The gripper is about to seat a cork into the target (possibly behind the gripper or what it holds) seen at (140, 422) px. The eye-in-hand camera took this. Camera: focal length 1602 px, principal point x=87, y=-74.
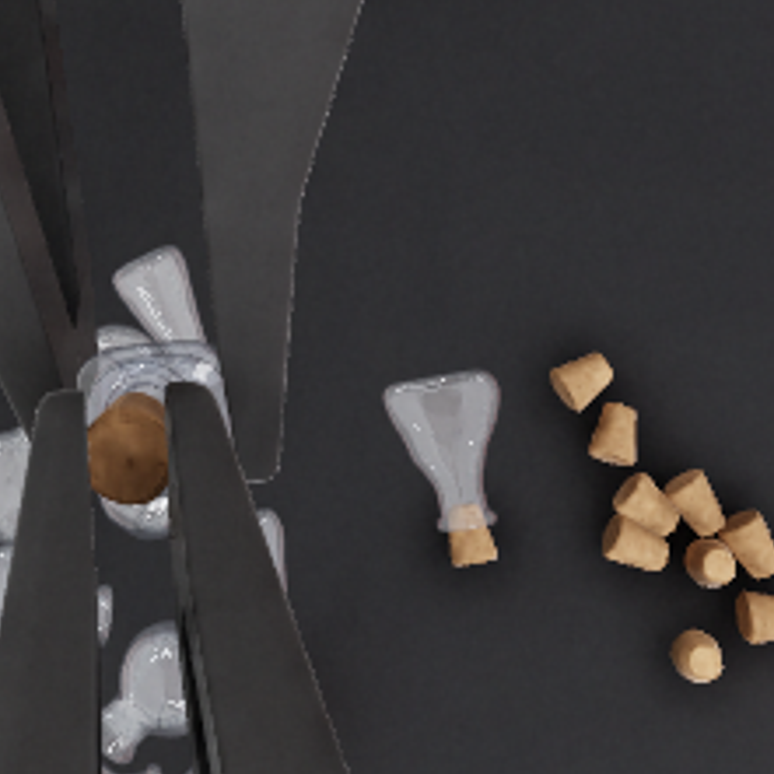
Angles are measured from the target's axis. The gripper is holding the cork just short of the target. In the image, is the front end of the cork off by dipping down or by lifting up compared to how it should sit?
up
